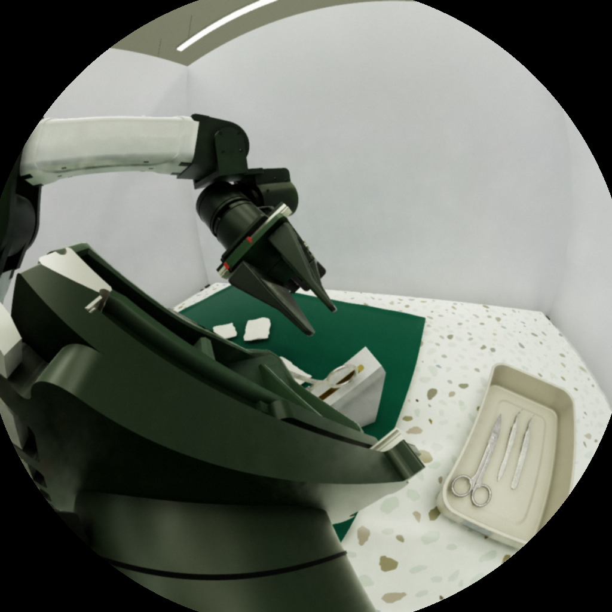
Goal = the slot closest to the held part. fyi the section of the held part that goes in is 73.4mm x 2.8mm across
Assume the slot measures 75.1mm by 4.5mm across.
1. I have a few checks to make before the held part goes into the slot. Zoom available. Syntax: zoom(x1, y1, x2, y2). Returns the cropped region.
zoom(230, 310, 380, 460)
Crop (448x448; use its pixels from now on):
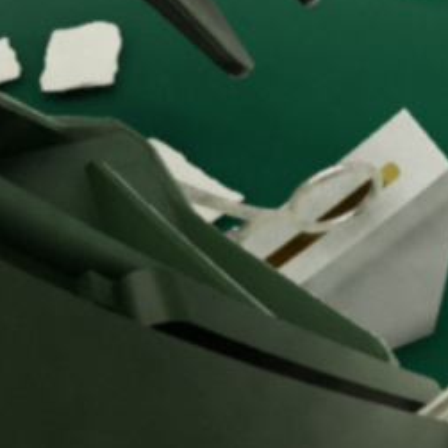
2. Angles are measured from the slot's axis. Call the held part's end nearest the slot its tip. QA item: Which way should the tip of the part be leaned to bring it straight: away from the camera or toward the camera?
The tip should be leaned 14° away from the camera.
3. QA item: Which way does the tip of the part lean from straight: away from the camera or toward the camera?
The tip leans 14° toward the camera.
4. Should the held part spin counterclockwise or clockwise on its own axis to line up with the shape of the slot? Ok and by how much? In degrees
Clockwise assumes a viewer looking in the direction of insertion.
Clockwise, 1 degree
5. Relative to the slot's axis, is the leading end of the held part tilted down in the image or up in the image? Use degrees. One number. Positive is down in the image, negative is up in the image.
9
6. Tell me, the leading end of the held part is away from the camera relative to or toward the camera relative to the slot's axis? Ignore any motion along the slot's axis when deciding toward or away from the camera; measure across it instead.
Toward
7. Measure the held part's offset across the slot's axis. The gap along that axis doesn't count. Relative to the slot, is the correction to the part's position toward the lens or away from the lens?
Away from the lens
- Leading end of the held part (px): [293, 266]
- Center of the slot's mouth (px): [278, 258]
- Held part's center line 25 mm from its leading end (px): [243, 243]
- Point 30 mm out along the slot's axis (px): [235, 252]
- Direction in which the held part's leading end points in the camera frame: [0.58, 0.53, 0.61]
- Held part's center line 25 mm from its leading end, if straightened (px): [260, 262]
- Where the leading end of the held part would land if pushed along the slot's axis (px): [296, 266]
